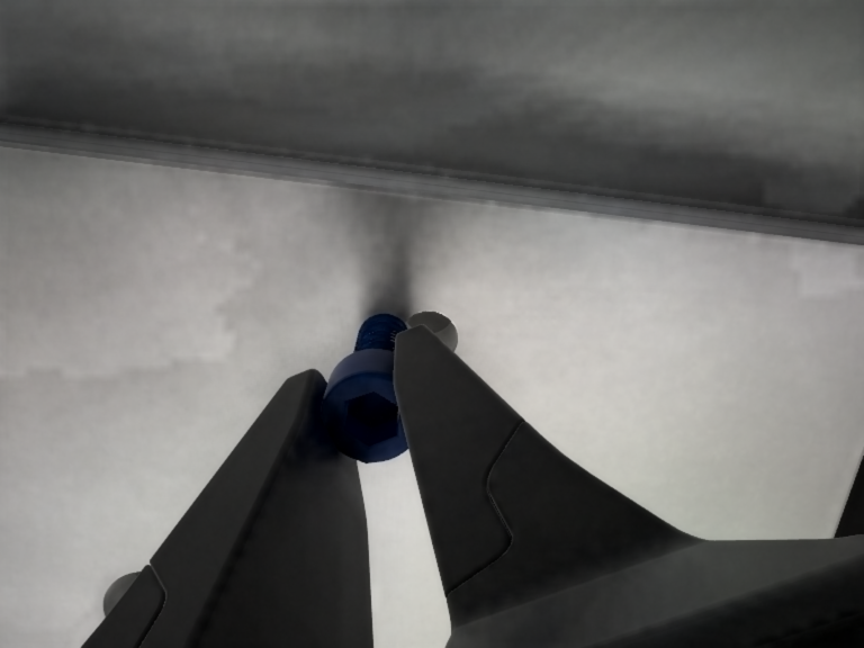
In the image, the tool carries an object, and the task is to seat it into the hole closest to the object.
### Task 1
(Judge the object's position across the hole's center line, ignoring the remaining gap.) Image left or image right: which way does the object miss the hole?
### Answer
Image left
